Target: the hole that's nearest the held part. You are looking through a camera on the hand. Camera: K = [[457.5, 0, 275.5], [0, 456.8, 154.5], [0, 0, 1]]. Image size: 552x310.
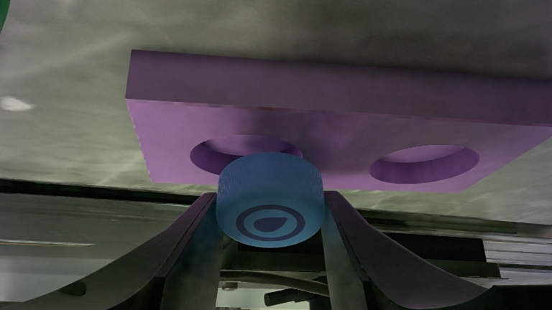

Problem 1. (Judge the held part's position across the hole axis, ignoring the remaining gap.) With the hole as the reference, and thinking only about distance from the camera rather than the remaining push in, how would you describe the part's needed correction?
Closer to the camera
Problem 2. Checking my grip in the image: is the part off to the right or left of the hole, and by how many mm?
Right, 7.5 mm
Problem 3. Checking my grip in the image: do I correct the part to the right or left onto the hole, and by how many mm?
Left, 7.5 mm
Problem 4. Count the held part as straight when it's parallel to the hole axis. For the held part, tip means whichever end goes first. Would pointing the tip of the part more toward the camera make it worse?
No
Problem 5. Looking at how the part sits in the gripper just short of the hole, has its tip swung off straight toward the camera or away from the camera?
Its tip has swung 17.2° away from the camera.
